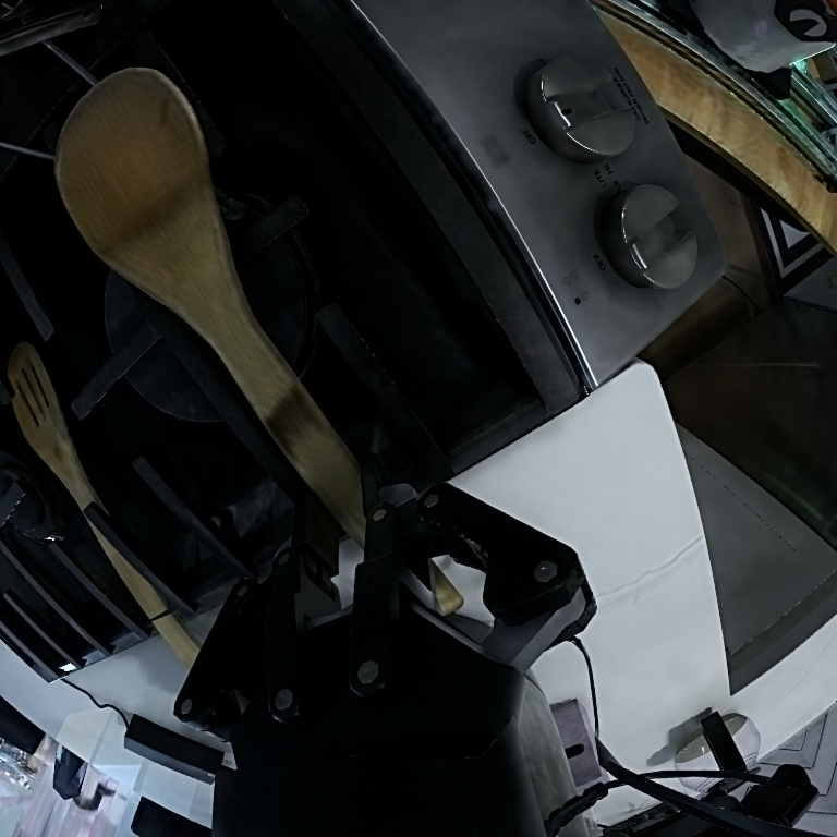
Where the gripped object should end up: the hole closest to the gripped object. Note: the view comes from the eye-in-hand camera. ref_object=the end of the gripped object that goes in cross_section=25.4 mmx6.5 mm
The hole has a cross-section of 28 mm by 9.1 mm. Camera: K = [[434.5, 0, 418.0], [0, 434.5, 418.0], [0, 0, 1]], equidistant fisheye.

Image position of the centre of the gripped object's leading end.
(445, 610)
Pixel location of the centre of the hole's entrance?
(566, 754)
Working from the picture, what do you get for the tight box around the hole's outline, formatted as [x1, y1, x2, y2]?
[550, 745, 581, 762]
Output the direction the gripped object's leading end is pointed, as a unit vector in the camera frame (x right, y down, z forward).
[0.47, 0.78, 0.42]
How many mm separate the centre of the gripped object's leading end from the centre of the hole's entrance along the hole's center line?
210.3 mm
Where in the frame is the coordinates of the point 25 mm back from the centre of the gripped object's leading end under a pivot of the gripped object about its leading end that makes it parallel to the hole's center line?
(421, 584)
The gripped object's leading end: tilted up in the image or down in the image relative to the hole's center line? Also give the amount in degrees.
4° up
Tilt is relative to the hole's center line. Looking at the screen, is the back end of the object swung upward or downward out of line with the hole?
downward
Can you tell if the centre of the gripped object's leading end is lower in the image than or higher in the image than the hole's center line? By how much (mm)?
22.4 mm higher
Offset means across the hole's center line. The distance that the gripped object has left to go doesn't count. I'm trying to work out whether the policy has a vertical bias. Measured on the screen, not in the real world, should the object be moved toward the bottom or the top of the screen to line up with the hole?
Bottom
